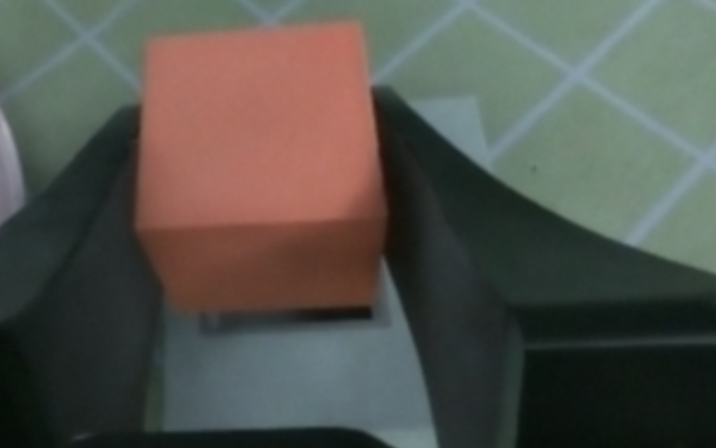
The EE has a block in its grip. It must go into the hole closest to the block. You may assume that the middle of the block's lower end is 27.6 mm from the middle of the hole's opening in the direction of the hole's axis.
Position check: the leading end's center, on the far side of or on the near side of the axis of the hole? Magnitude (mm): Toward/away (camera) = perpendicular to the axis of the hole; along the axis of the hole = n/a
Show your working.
Leading end at [269, 218], hole at [288, 242]
Gap along the axis ≈ 27.6 mm
Pushed straight in, it lands at [277, 270]
Its miss has a component of 26.8 px to the near side
Scale that way ≈ 4.37 px/mm
Offset = 26.8 / 4.37 = 6.1 mm
Answer: 6.1 mm to the near side
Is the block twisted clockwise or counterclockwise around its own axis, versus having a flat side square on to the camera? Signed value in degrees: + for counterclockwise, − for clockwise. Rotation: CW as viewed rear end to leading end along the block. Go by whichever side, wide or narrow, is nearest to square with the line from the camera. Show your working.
Across its leading end, its midline runs from [176, 223] to [365, 213]
Square to the camera, that would run from [176, 231] to [364, 205]
So it's rolled about 5° clockwise
Answer: -5
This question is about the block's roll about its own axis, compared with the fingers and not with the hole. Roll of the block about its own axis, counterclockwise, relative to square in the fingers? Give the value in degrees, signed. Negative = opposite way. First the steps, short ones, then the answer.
Across its leading end, its midline runs from [176, 223] to [365, 213]
Square in the fingers, that would run from [176, 223] to [365, 213]
So it's rolled about 0°
Answer: 0
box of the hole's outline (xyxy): [206, 165, 381, 327]
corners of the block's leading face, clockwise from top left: [178, 144], [355, 133], [377, 306], [173, 314]
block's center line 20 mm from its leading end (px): [261, 165]
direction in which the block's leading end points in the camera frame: [0.14, 0.57, 0.81]
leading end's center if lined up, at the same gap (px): [281, 187]
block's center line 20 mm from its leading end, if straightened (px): [261, 169]
